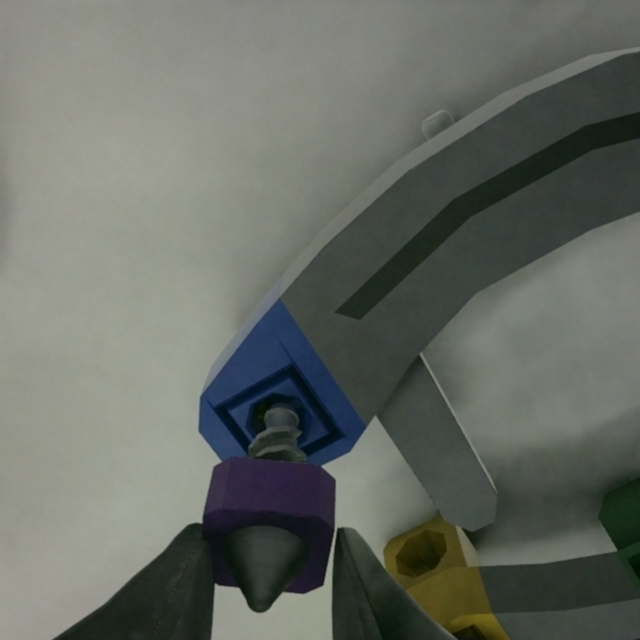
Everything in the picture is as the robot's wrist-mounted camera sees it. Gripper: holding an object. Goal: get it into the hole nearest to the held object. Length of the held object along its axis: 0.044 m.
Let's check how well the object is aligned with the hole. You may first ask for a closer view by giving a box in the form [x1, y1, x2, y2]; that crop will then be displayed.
[160, 330, 360, 530]
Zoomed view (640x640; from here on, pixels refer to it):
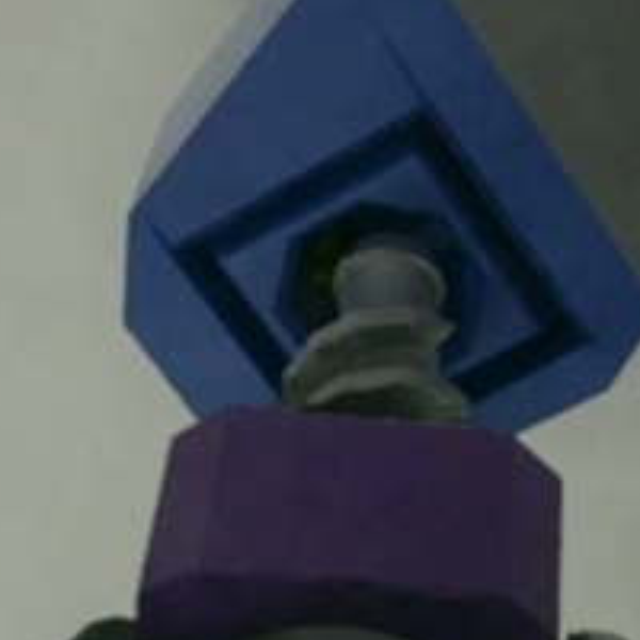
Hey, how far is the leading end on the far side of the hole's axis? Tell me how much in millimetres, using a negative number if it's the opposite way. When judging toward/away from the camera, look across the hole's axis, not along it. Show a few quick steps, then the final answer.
Leading end at [391, 259], hole at [381, 295]
Gap along the axis ≈ 1.5 mm
Pushed straight in, it lands at [393, 248]
Its miss has a component of 48.2 px towards the camera
Scale that way ≈ 13.49 px/mm
Offset = 48.2 / 13.49 = 3.6 mm
Answer: -3.6
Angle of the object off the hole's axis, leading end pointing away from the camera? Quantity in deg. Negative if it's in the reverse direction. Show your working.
If it were straight, the object would be seen about 29° from end-on
It's seen about 43° from end-on
Its rear end leans 43 - 29 = 14° away from the camera, so its leading end points towards the camera
Answer: -14
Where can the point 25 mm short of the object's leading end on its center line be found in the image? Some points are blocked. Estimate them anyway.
[354, 572]
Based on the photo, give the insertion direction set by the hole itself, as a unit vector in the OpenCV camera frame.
[0.00, -0.36, 0.93]
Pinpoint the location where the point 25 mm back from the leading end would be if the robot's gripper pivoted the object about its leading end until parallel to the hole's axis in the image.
[365, 488]
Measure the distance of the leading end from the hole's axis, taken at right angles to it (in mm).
3.6 mm
